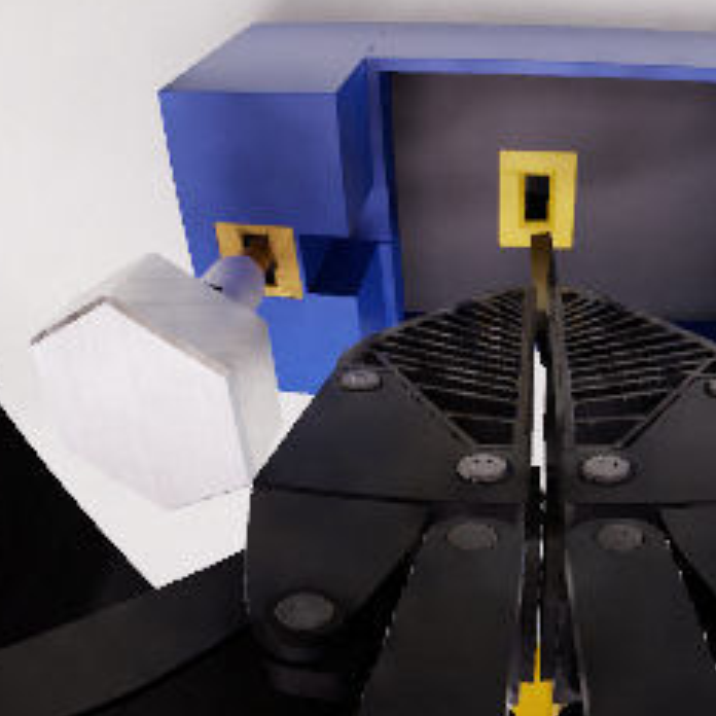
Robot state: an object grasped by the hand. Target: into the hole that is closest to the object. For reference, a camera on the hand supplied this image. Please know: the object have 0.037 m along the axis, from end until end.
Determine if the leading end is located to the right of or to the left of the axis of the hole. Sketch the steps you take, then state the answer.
Leading end at [543, 257], hole at [536, 201]
Gap along the axis ≈ 24.5 mm
Pushed straight in, it lands at [545, 202]
Its miss has a component of 8.2 px to the right
Scale that way ≈ 4.19 px/mm
Offset = 8.2 / 4.19 = 2.0 mm
Answer: Right
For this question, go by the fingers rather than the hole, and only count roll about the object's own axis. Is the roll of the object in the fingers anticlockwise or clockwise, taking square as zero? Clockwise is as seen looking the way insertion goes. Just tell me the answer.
Anticlockwise
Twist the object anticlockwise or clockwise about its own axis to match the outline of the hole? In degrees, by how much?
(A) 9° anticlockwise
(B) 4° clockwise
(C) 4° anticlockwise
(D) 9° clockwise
D
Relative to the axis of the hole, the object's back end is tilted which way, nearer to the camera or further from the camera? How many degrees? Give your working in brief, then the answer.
Leading end at [543, 257]
30 mm back along its center line: [543, 326]
If it were straight, that would be at [541, 349]
The difference has a component of 21.3 px nearer to the camera
At about 4.44 px/mm, that's 21.3 / 4.44 = 4.8 mm
Its back end leans asin(4.8 / 30) = 9° that way, so its leading end points further from the camera
Answer: Nearer, 9°
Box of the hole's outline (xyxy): [520, 173, 554, 228]
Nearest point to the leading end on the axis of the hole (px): [534, 256]
